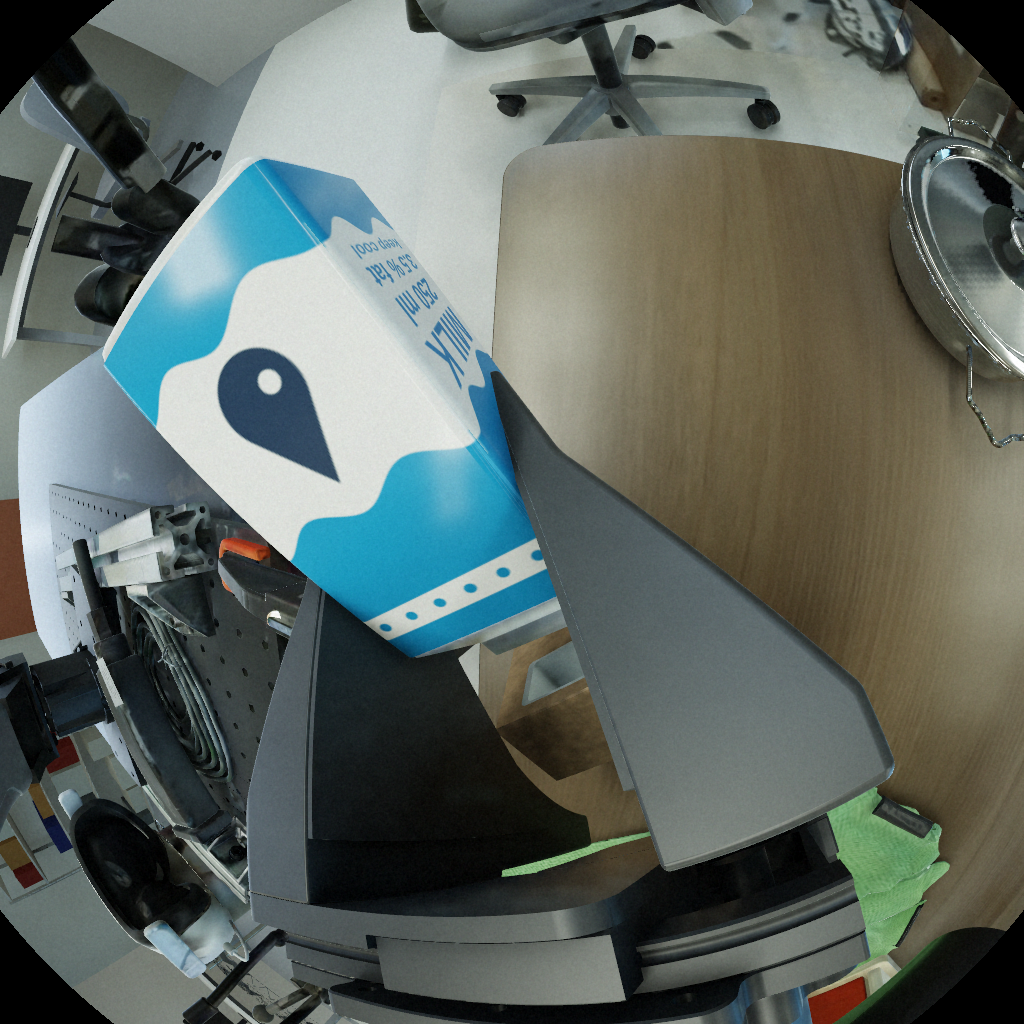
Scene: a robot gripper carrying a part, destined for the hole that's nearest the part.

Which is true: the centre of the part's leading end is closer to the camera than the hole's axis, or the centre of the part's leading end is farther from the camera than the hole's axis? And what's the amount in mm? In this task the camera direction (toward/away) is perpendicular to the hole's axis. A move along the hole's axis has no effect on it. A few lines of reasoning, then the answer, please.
Leading end at [561, 626], hole at [586, 652]
Gap along the axis ≈ 14.3 mm
Pushed straight in, it lands at [594, 662]
Its miss has a component of 12.2 px closer to the camera
Scale that way ≈ 1.97 px/mm
Offset = 12.2 / 1.97 = 6.2 mm
=> 6.2 mm closer

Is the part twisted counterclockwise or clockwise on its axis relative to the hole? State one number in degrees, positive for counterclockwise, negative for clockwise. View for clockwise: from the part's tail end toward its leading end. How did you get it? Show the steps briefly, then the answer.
Across its leading end, its midline runs from [498, 653] to [630, 595]
Matched to the hole, that would run from [498, 653] to [629, 595]
So it's rolled about 0°
=> 0

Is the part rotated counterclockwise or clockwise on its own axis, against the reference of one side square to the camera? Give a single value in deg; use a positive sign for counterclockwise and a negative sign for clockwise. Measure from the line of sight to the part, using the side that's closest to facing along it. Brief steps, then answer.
Across its leading end, its midline runs from [498, 653] to [630, 595]
Square to the camera, that would run from [505, 677] to [615, 574]
So it's rolled about 26° clockwise
=> -26

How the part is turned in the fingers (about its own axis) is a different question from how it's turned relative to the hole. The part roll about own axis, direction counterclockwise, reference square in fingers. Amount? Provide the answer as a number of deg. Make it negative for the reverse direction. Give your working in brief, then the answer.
Across its leading end, its midline runs from [498, 653] to [630, 595]
Square in the fingers, that would run from [498, 654] to [629, 594]
So it's rolled about 1° clockwise
=> -1

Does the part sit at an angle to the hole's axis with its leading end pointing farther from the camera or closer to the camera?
farther

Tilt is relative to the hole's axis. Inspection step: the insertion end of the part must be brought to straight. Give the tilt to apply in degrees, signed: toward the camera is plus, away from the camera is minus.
19°
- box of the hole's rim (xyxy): [527, 599, 652, 703]
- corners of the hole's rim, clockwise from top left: [534, 662], [644, 599], [652, 638], [527, 703]
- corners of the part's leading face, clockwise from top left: [498, 648], [628, 590], [631, 600], [498, 658]
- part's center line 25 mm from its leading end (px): [504, 566]
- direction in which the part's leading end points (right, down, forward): [0.55, 0.67, 0.51]
